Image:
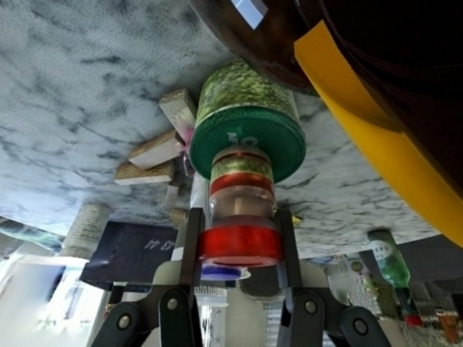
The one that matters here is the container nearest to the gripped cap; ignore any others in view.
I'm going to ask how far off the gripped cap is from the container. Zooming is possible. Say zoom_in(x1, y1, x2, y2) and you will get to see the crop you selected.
zoom_in(170, 180, 300, 310)
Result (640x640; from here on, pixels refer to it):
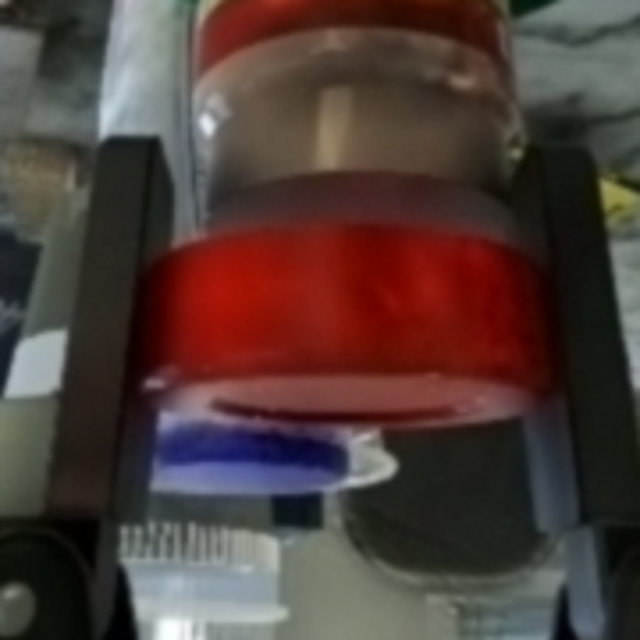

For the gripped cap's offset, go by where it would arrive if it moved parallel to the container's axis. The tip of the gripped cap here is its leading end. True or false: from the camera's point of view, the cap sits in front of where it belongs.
True

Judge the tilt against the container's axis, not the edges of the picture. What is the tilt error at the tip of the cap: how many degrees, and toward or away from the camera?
4° toward the camera

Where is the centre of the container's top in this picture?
x=357, y=233

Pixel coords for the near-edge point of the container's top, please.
x=358, y=169

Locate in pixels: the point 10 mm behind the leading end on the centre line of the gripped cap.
x=343, y=373

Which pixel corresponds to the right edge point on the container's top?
x=516, y=233

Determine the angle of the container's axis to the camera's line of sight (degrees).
70

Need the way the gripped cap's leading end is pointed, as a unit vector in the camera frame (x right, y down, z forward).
[0.01, -0.85, 0.52]

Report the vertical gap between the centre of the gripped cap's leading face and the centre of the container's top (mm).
9.0

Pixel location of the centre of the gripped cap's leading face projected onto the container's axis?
x=359, y=305

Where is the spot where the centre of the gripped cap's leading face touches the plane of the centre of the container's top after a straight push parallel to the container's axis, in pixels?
x=341, y=202

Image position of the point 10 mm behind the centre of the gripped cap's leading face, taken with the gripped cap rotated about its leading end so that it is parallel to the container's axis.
x=343, y=372
